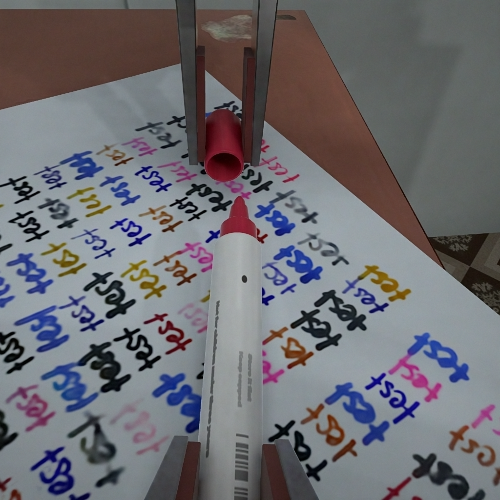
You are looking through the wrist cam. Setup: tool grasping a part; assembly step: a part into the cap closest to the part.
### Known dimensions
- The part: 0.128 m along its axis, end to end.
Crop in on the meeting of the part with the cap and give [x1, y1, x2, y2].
[160, 120, 310, 270]
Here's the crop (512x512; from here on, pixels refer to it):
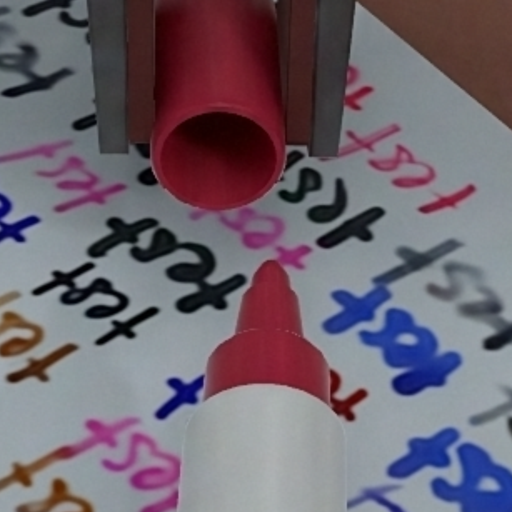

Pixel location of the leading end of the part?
x=271, y=262

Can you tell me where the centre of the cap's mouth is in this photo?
x=218, y=159

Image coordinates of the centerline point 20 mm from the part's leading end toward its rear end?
x=267, y=389

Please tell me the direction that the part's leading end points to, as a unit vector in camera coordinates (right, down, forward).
[0.01, -0.74, 0.67]

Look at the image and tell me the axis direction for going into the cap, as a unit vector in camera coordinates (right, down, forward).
[-0.06, -0.73, 0.68]

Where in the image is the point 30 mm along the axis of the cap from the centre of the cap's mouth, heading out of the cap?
x=224, y=332

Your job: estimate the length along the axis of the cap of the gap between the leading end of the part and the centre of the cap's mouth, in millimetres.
19.2 mm

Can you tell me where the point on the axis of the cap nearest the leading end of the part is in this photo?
x=222, y=265

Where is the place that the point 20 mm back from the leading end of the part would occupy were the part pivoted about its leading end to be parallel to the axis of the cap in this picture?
x=279, y=389

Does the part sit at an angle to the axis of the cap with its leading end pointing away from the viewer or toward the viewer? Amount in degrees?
0°

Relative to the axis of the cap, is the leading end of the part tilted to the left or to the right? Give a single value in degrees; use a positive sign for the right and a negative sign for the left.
4

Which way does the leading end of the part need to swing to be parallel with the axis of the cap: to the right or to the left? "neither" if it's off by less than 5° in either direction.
neither
